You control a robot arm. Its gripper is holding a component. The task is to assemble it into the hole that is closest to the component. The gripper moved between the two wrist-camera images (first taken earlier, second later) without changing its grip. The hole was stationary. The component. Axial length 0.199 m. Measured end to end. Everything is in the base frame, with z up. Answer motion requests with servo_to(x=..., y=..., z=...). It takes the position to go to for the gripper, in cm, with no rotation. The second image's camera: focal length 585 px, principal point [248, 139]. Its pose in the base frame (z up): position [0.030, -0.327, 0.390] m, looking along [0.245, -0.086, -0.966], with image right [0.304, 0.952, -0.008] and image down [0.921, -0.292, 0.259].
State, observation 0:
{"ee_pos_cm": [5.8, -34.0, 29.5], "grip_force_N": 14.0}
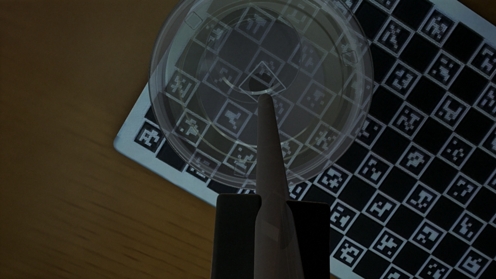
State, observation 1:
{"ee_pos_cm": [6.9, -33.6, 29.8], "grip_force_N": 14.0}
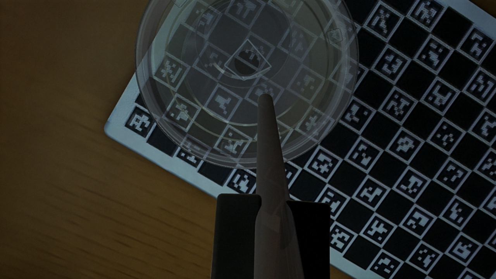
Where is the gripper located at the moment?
[6.9, -33.6, 29.8]
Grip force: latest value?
14.0 N
